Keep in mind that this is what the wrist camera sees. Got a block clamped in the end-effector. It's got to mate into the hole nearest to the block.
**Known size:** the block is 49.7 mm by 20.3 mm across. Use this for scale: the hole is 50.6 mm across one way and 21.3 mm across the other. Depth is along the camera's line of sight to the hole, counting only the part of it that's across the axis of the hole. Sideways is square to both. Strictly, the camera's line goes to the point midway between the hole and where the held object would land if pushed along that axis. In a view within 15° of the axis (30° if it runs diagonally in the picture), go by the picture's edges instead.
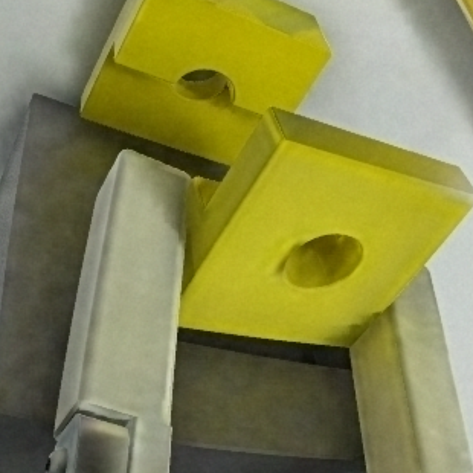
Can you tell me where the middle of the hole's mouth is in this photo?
[257, 321]
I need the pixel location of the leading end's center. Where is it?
[253, 304]
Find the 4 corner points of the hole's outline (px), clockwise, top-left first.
[158, 267], [332, 307], [352, 370], [164, 338]
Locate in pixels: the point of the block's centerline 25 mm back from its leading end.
[308, 230]
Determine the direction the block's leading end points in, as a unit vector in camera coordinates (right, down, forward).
[-0.51, 0.78, 0.37]
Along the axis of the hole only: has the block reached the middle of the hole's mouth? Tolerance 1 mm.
No
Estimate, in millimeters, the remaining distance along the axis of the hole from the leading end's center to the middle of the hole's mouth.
8.7 mm
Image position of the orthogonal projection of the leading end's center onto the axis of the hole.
[274, 300]
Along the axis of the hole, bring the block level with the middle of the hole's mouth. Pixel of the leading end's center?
[236, 326]
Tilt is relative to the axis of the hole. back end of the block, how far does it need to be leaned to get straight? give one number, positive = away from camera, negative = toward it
-2°
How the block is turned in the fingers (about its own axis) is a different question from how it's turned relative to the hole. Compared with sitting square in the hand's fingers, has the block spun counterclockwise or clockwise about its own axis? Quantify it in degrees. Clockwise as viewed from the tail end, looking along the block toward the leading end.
11° counterclockwise
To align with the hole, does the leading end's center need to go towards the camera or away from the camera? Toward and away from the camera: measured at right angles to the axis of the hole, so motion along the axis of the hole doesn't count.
Away
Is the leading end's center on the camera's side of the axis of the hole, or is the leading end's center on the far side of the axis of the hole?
Camera's side
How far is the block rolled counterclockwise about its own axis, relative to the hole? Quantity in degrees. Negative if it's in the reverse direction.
5
